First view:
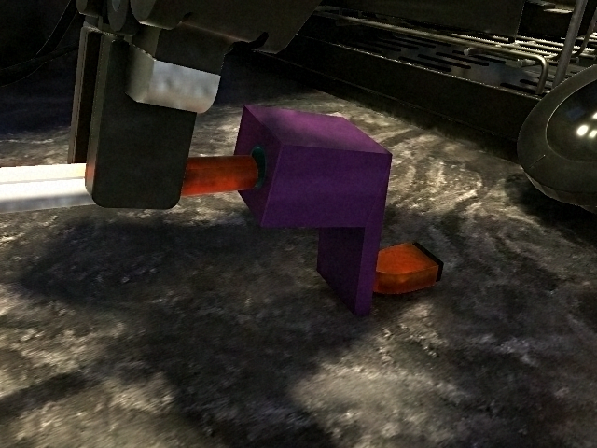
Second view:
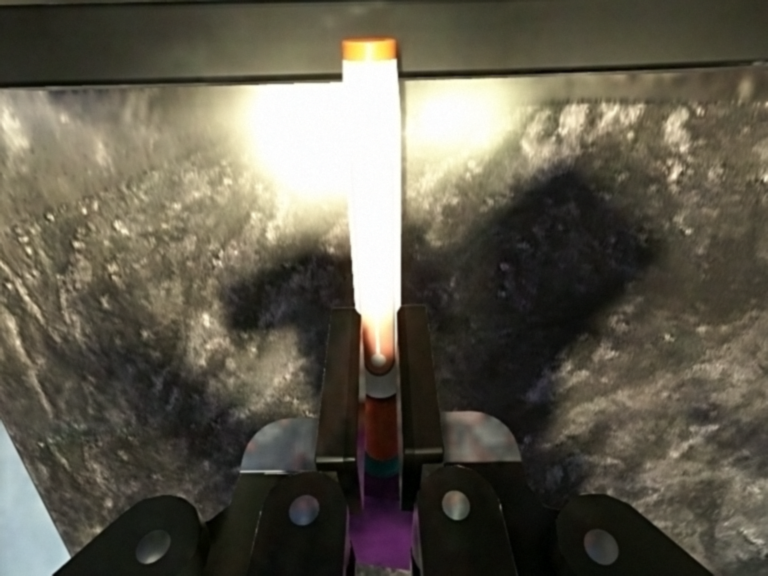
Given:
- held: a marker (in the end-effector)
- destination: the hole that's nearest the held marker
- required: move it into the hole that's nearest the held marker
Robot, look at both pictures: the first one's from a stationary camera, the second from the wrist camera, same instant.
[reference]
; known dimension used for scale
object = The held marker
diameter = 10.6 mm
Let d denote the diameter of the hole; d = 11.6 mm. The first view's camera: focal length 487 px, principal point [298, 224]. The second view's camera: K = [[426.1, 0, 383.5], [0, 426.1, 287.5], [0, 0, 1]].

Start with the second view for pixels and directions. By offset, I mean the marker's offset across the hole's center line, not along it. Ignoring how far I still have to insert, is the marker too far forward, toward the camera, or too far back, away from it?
It's too far back.
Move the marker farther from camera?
No
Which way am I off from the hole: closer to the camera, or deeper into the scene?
Deeper into the scene.
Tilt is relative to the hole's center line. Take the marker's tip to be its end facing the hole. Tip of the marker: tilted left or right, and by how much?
Right by 11°
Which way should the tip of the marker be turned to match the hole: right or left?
Left
